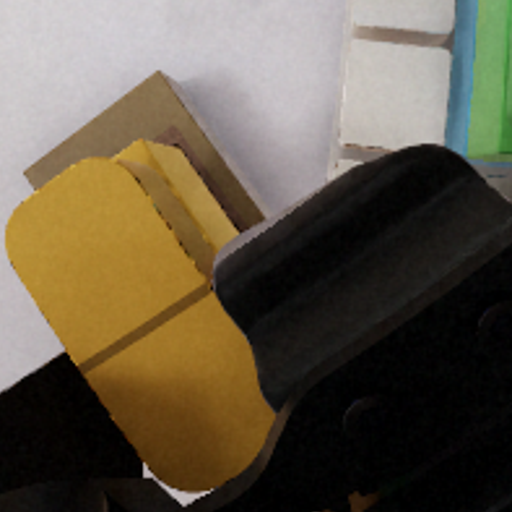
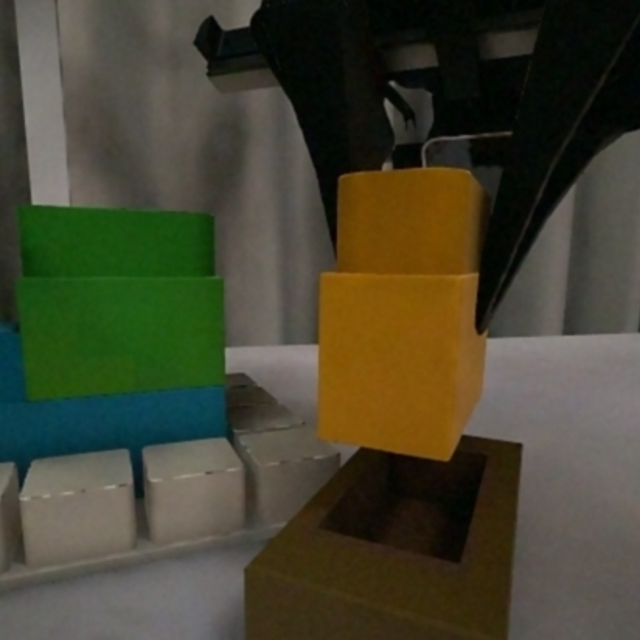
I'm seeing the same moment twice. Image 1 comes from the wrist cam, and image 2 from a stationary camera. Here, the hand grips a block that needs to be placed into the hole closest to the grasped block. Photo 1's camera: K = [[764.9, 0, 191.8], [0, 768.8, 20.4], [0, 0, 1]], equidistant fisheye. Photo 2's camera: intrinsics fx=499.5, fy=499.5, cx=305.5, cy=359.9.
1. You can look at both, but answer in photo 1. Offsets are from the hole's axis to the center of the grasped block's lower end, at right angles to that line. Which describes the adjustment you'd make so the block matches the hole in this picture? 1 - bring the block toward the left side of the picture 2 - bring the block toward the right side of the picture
1

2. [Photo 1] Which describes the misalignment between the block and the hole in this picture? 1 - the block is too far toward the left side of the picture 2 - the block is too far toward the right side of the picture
2

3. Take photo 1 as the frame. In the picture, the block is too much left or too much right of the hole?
Too much right

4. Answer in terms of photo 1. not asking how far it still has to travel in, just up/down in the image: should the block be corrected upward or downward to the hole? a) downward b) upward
b

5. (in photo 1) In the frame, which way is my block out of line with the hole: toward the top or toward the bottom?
bottom

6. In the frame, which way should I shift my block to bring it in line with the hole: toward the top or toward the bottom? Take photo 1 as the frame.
top
